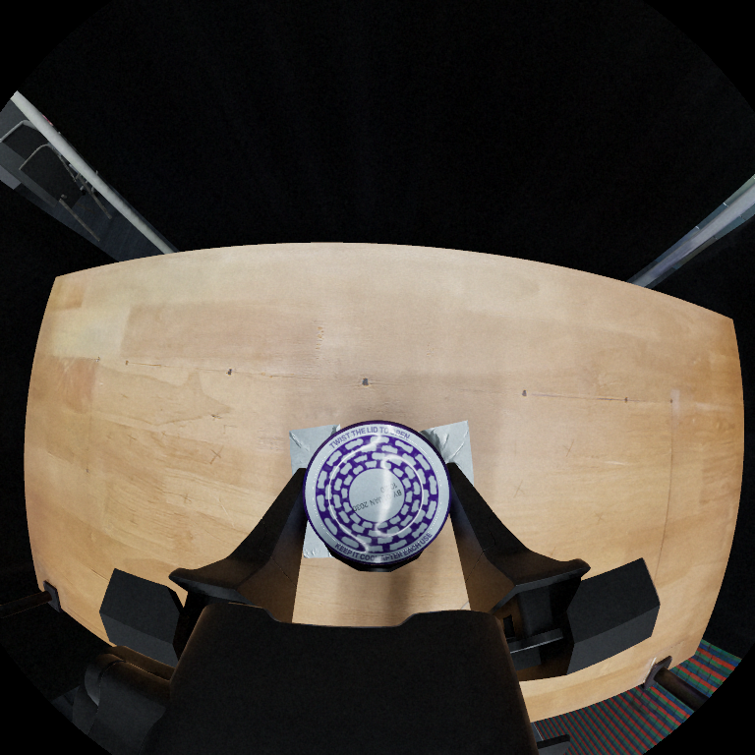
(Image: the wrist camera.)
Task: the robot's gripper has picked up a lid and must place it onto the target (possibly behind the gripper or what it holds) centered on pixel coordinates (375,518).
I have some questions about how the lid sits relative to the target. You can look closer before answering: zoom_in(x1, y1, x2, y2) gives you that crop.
zoom_in(220, 380, 540, 700)
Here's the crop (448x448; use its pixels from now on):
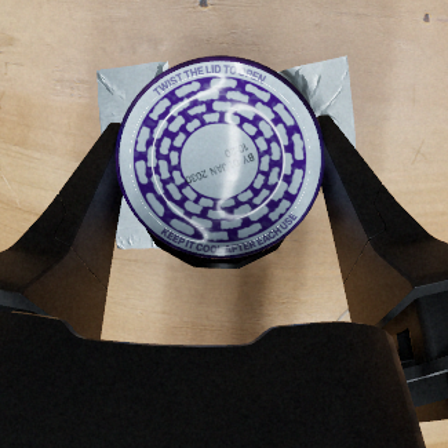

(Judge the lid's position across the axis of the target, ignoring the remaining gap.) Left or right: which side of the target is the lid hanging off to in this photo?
right

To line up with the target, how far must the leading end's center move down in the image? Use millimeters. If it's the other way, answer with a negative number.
15

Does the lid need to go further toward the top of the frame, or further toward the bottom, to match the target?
Further toward the bottom

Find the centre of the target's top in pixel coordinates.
(217,193)

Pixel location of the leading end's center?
(220,157)

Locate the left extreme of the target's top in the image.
(132,190)

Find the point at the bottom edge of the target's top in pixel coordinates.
(217,270)

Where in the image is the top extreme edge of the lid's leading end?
(220,55)

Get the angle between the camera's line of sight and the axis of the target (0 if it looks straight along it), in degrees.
16

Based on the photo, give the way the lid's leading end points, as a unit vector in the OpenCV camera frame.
[0.03, 0.19, 0.98]

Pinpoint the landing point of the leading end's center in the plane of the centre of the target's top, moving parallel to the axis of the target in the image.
(221,153)
